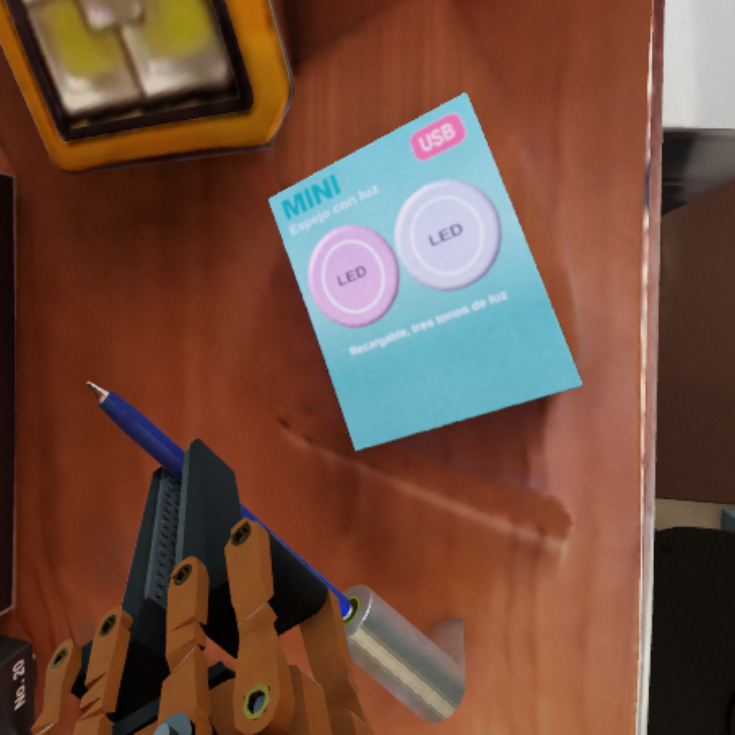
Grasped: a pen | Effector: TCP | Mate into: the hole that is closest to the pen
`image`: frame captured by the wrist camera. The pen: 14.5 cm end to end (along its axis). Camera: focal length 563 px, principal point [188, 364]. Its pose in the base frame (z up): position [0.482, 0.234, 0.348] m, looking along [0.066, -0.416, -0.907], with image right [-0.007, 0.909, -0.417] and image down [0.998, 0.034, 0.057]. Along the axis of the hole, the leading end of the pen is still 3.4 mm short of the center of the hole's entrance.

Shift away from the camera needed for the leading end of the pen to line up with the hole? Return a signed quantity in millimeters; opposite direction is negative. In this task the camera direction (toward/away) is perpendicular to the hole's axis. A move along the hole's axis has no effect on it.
5.5
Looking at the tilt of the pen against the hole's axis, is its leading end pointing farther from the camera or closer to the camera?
farther
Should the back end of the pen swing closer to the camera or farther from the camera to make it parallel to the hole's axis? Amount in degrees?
farther, 14 deg
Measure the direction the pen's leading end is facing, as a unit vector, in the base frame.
[0.68, 0.55, -0.49]
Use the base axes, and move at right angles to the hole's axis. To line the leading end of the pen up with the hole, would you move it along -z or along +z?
-z
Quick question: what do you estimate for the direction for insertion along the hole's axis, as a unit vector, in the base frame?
[0.65, 0.70, -0.30]
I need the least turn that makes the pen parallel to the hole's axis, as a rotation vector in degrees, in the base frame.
[10, -6, 7]
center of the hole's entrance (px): [346, 612]
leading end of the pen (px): [345, 611]
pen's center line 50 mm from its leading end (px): [265, 541]
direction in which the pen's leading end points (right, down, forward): [0.70, 0.67, 0.26]
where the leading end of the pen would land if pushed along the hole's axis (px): [351, 616]
